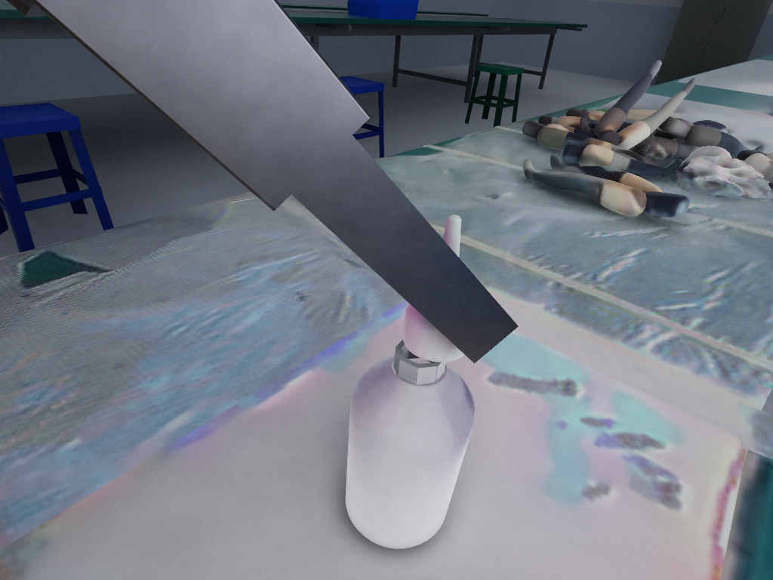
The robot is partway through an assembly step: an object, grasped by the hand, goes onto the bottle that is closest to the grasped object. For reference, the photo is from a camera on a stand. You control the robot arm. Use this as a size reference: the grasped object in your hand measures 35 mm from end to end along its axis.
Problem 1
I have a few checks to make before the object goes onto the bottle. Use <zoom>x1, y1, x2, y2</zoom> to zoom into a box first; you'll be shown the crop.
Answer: <zoom>290, 180, 570, 460</zoom>
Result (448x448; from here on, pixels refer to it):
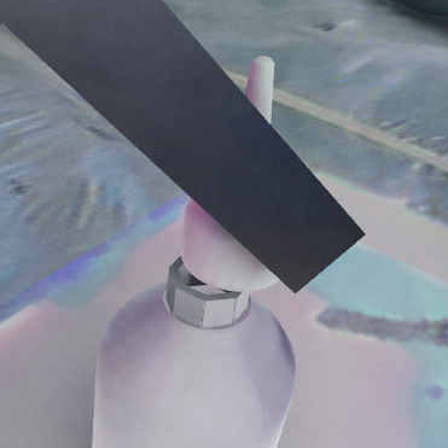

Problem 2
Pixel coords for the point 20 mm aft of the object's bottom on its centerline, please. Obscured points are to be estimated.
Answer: [249, 153]

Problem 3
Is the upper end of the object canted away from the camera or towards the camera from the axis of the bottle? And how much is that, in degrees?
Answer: 6 deg towards

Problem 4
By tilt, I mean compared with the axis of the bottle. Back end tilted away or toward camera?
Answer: toward

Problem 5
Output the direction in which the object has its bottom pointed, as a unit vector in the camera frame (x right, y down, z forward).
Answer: [-0.04, 0.79, 0.62]

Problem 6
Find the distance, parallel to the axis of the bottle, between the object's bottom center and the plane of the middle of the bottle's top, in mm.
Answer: 2.5 mm

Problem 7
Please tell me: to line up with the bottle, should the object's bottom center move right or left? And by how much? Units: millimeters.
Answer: 3.3 mm left

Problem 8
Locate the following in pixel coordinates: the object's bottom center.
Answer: [234, 257]

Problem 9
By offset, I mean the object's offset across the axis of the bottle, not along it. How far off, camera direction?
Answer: 1.6 mm too far from the camera.

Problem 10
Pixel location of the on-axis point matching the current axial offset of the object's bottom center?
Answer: [211, 261]

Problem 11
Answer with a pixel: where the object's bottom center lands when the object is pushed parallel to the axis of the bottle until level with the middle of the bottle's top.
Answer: [232, 270]

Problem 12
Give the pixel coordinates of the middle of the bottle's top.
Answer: [209, 273]
